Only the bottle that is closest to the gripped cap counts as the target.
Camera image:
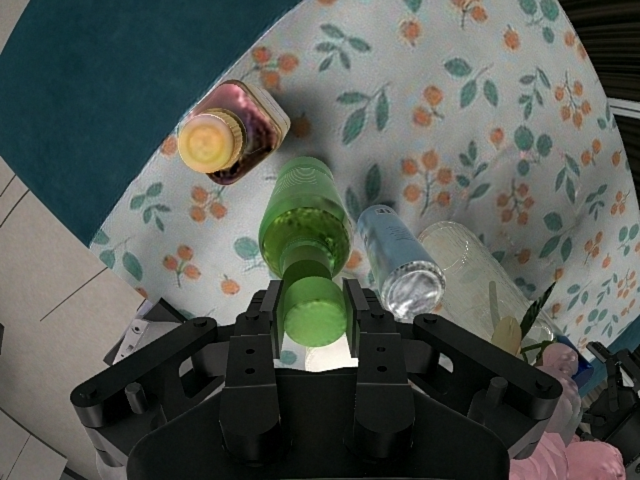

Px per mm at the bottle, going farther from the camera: 1.6
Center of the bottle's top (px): x=307, y=281
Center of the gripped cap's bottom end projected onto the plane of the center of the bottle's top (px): x=313, y=285

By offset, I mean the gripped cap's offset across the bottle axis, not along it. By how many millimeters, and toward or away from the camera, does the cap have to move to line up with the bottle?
2.5 mm toward the camera.

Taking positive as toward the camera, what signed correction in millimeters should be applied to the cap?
+2.5 mm
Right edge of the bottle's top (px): x=332, y=280
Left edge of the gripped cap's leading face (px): x=283, y=302
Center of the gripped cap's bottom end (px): x=314, y=301
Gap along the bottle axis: 14.9 mm
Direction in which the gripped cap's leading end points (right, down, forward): [-0.06, -0.42, 0.91]

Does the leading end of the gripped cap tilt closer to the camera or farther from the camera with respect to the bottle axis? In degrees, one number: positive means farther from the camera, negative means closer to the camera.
-1
